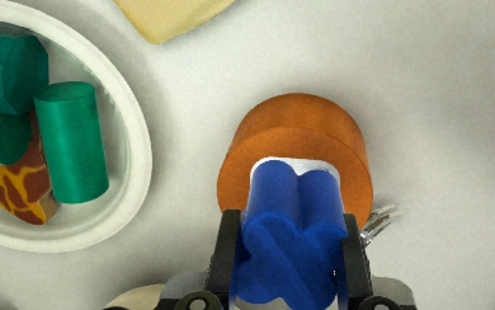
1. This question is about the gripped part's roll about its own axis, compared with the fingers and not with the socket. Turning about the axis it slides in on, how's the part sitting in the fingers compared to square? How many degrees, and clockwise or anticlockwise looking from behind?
12 degrees clockwise
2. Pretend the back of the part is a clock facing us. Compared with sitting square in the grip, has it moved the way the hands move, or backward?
It has moved the way the hands move, 12°.
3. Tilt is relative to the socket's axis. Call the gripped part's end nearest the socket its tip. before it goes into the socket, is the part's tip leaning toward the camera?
no
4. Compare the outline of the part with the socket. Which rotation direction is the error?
Clockwise
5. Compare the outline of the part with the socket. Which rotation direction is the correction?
Counterclockwise
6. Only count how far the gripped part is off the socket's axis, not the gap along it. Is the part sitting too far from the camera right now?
No
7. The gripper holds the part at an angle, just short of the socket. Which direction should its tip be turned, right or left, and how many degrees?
Right, 3 degrees
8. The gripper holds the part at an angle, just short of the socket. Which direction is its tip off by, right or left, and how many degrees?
Left, 3 degrees
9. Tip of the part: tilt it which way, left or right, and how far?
3° to the right
